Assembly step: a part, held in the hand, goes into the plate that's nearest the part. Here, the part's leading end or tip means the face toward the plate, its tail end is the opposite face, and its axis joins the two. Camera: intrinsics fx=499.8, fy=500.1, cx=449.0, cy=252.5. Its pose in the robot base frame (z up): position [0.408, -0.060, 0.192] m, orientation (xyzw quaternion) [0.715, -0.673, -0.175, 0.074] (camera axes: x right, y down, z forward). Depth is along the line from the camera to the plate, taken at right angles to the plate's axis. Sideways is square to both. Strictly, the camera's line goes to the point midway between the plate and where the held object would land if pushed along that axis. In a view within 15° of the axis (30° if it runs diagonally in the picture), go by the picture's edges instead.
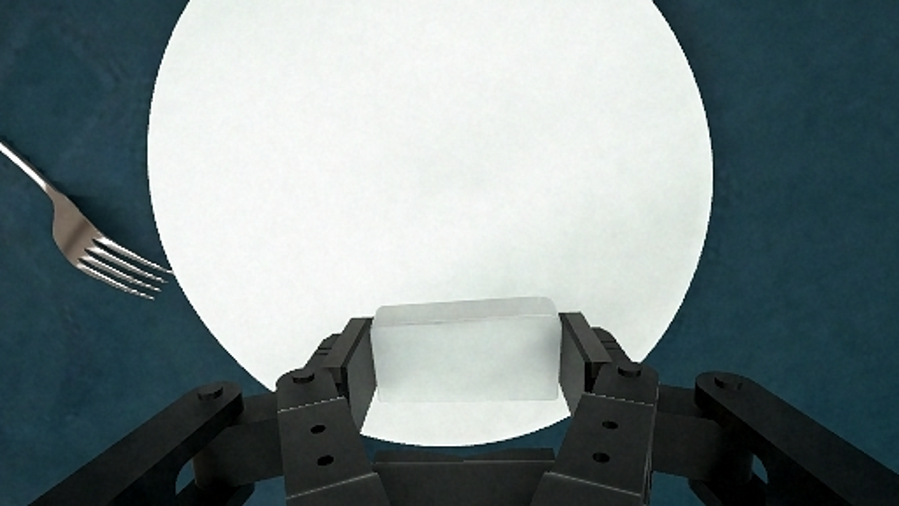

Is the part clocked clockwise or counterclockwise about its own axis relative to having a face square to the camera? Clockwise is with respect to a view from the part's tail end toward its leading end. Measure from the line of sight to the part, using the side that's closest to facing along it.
counterclockwise
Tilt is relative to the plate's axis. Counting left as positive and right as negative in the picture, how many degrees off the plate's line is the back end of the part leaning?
-8°
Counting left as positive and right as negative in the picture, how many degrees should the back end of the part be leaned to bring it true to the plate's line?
8°
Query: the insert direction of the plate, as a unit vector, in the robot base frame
[0.00, 0.00, -1.00]
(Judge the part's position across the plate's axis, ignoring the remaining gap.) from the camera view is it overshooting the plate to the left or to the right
to the right
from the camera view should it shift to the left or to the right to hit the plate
to the left
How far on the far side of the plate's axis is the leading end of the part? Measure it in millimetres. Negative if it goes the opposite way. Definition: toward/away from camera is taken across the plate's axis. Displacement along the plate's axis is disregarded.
16.7
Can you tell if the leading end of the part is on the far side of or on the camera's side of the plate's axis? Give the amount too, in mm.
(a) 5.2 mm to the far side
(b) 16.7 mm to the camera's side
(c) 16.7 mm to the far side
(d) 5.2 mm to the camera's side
c
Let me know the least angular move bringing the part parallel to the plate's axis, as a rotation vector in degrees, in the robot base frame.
[-7, 4, 0]
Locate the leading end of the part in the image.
(466, 339)
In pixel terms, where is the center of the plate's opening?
(408, 219)
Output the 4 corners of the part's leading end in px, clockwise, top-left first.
(374, 299), (556, 294), (552, 376), (384, 379)
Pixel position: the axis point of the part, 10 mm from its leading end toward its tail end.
(466, 358)
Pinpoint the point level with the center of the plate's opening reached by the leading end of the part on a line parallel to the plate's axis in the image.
(476, 296)
